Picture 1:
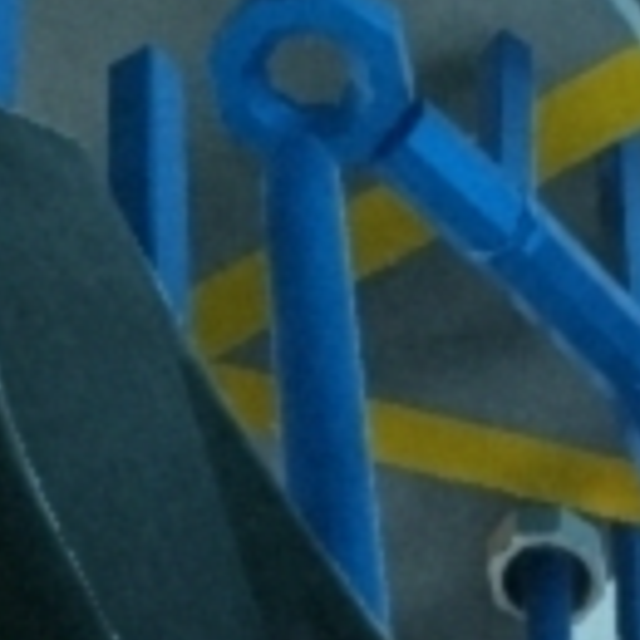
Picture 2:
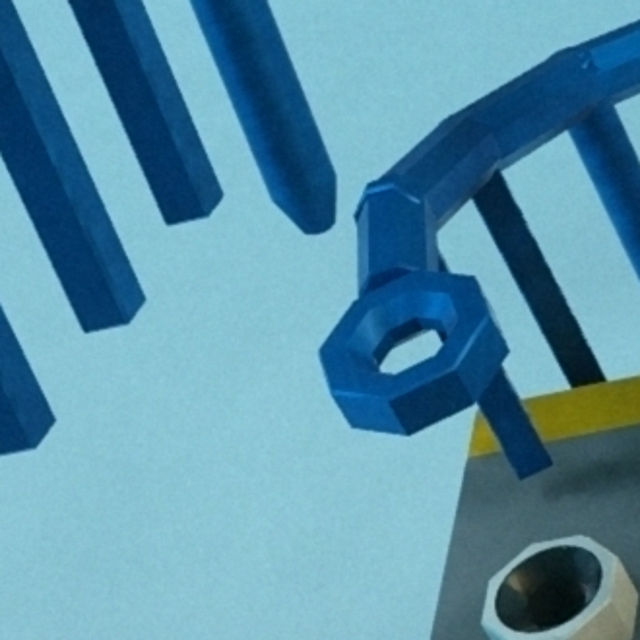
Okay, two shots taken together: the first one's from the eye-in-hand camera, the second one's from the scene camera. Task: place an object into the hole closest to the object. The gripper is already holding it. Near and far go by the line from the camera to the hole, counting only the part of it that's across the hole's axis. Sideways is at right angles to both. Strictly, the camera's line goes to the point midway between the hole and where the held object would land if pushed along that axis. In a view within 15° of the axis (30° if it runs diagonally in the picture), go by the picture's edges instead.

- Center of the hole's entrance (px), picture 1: [306, 82]
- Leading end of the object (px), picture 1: [296, 142]
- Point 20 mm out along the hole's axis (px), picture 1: [286, 201]
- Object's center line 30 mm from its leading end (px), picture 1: [324, 440]
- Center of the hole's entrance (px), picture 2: [402, 332]
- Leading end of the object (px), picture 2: [320, 229]
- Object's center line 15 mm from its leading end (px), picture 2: [255, 66]
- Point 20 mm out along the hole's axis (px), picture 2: [303, 161]
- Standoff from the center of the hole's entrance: 13.7 mm
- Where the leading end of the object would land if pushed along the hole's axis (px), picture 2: [388, 344]
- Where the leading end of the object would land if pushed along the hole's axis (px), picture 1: [310, 64]
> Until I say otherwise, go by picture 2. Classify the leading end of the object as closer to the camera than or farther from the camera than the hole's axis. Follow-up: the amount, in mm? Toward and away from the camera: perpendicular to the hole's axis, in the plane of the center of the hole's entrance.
Closer, 0.5 mm
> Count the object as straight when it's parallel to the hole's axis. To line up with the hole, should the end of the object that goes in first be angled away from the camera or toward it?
away
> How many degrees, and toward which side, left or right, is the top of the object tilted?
8 degrees, right
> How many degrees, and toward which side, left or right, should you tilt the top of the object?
8 degrees, left
